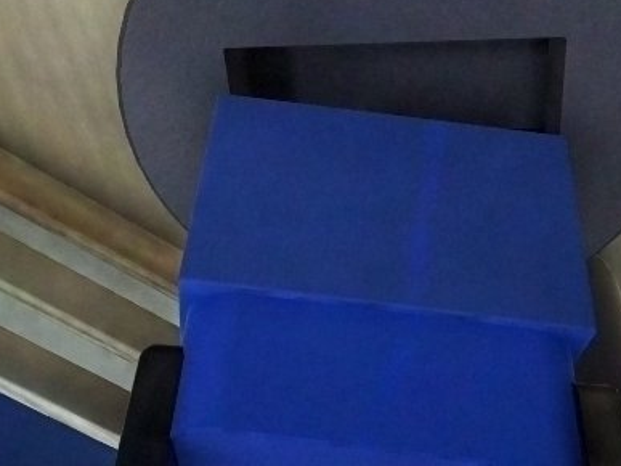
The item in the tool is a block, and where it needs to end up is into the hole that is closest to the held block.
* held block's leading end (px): (379, 168)
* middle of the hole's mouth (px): (393, 115)
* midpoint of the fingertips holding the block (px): (373, 364)
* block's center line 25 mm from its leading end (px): (375, 283)
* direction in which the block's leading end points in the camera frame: [0.08, -0.71, 0.70]
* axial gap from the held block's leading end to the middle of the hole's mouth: 9.7 mm
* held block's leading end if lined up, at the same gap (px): (393, 143)
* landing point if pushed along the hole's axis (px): (380, 138)
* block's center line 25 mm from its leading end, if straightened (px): (375, 259)

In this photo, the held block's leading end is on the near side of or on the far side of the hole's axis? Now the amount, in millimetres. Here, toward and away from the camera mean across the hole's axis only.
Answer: 5.8 mm to the far side

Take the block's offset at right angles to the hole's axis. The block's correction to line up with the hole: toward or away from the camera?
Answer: Toward

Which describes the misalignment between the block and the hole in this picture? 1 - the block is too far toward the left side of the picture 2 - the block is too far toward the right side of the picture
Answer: 1

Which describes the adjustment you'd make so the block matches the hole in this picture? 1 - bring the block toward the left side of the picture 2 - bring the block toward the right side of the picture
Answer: 2

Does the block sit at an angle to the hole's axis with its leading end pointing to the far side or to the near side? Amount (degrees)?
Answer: 15 deg to the near side

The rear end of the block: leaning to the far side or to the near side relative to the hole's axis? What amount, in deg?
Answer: 15 deg to the far side

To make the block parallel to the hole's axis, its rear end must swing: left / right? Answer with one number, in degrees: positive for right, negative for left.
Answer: 0

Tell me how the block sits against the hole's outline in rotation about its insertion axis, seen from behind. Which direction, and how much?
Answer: Clockwise, 11 degrees

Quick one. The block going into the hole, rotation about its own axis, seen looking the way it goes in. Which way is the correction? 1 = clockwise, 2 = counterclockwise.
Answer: 2
